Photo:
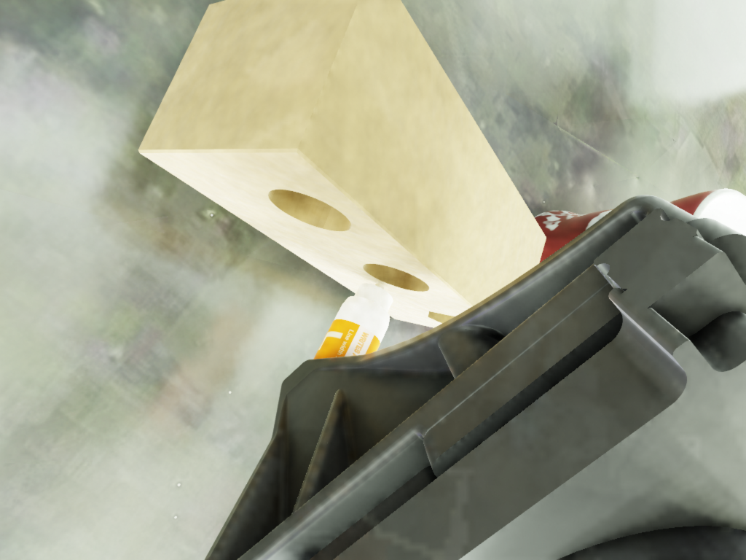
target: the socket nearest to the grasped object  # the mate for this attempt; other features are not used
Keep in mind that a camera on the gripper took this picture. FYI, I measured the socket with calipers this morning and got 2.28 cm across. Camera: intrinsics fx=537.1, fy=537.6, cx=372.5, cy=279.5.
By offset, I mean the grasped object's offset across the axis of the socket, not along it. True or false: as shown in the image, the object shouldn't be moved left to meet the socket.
True

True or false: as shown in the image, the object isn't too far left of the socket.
False

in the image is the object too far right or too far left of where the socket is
too far left

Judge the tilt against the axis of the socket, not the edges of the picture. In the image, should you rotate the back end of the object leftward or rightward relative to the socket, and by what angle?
Rightward, 6°

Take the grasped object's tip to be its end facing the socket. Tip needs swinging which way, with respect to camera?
Toward the camera.

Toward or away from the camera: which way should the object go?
Toward the camera

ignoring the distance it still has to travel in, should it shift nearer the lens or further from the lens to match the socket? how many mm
nearer the lens, 9.9 mm

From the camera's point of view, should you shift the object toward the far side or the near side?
The near side
